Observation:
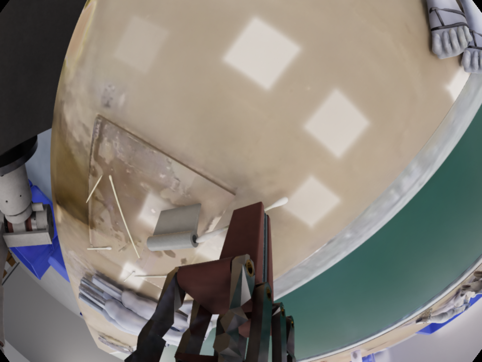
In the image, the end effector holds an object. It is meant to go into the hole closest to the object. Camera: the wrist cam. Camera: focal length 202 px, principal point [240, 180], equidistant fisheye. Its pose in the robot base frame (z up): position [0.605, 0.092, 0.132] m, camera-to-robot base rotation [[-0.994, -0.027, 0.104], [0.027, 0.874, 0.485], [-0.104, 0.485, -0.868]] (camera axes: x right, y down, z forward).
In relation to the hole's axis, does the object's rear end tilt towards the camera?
no
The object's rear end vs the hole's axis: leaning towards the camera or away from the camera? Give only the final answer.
away
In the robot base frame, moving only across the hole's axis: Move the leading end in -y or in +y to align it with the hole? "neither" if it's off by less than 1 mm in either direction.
-y
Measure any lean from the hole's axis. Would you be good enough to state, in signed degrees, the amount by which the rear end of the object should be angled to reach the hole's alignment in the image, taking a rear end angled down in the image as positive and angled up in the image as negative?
+15°
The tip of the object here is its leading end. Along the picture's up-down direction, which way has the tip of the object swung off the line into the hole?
Downward
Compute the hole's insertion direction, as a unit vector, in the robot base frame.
[0.96, 0.28, 0.00]
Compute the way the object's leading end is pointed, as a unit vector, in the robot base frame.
[0.88, 0.38, 0.27]
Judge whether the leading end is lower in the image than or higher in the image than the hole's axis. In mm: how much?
1.8 mm lower
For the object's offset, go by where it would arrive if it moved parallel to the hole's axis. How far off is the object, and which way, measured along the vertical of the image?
1.8 mm toward the bottom
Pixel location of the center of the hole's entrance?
[194, 239]
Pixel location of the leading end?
[196, 241]
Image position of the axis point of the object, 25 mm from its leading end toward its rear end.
[227, 227]
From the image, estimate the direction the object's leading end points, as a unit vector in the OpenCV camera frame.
[-0.90, 0.44, 0.04]
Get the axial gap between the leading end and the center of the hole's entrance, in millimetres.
0.3
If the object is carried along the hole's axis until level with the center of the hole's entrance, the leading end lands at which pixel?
[195, 241]
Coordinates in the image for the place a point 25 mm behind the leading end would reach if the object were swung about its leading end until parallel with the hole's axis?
[228, 237]
